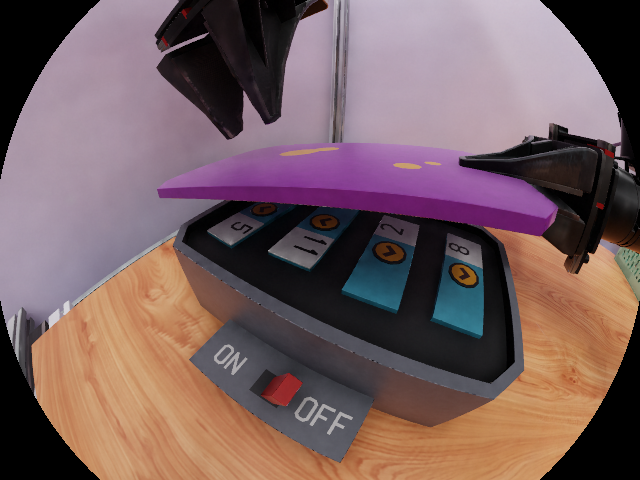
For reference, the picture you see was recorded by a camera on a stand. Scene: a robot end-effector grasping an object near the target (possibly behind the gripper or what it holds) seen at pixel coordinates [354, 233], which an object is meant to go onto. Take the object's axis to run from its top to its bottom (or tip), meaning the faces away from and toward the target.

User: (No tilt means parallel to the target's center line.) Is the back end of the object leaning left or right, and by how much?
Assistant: Left, 7°
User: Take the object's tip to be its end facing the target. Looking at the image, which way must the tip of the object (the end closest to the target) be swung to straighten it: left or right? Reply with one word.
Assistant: left
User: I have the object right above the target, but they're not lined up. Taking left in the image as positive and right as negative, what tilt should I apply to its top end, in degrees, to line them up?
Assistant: -7°
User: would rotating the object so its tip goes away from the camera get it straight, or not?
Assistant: yes
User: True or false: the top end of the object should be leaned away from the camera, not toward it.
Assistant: False
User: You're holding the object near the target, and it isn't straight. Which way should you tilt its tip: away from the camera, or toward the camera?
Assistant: away
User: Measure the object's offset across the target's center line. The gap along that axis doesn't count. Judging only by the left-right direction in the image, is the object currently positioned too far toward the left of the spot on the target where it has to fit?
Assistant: Yes
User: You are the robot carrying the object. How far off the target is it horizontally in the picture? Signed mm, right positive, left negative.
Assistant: -13.0 mm
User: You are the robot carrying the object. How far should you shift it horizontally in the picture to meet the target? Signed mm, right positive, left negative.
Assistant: +13.0 mm
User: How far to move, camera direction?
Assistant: 21.3 mm toward the camera.
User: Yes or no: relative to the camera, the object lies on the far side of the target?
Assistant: Yes
